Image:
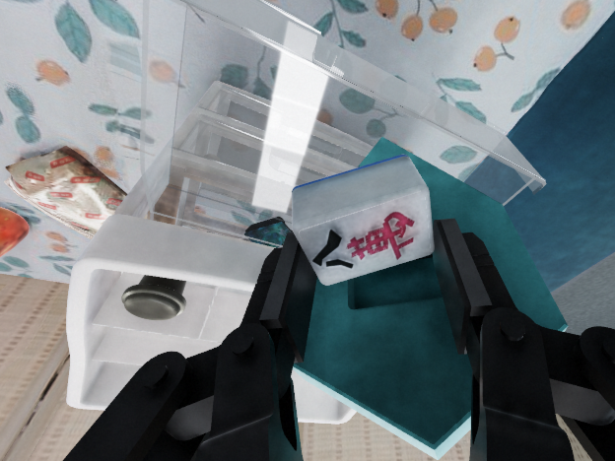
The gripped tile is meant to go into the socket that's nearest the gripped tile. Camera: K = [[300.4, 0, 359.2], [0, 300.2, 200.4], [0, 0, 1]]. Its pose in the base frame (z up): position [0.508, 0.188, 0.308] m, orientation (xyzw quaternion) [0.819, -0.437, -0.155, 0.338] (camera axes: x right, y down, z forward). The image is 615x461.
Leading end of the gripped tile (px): [373, 250]
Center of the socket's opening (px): [404, 272]
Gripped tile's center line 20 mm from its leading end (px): [362, 215]
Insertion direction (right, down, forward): [0.22, 0.70, 0.68]
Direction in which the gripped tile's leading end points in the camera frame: [0.22, 0.73, 0.65]
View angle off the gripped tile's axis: 40°
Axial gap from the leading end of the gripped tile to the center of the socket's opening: 13 mm
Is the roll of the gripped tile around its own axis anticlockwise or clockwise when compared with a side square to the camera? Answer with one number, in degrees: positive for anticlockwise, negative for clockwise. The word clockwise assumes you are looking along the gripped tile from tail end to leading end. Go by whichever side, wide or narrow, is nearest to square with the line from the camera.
0
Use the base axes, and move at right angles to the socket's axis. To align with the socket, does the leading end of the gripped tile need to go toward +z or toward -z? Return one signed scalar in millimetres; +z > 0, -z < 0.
4
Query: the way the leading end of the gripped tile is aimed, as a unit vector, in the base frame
[-0.68, -0.74, 0.04]
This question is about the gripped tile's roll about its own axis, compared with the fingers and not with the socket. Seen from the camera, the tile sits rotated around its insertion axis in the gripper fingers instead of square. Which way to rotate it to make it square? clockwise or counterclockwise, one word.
clockwise
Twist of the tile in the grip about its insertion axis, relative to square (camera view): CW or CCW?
CCW
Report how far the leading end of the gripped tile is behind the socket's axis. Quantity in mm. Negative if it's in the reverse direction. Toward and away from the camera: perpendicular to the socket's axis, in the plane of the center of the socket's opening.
5
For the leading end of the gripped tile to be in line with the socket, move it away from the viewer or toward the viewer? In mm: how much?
Toward, 5 mm
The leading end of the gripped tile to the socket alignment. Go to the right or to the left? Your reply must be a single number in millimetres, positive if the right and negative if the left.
10
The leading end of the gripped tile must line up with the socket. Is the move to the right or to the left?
Right
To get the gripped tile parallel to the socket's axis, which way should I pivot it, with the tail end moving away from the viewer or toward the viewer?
Toward
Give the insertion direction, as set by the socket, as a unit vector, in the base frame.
[-0.68, -0.73, 0.00]
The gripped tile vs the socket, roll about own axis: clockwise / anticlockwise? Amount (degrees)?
Anticlockwise, 9°
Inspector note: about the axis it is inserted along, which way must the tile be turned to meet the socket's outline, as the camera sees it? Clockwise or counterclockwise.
clockwise
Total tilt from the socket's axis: 2°
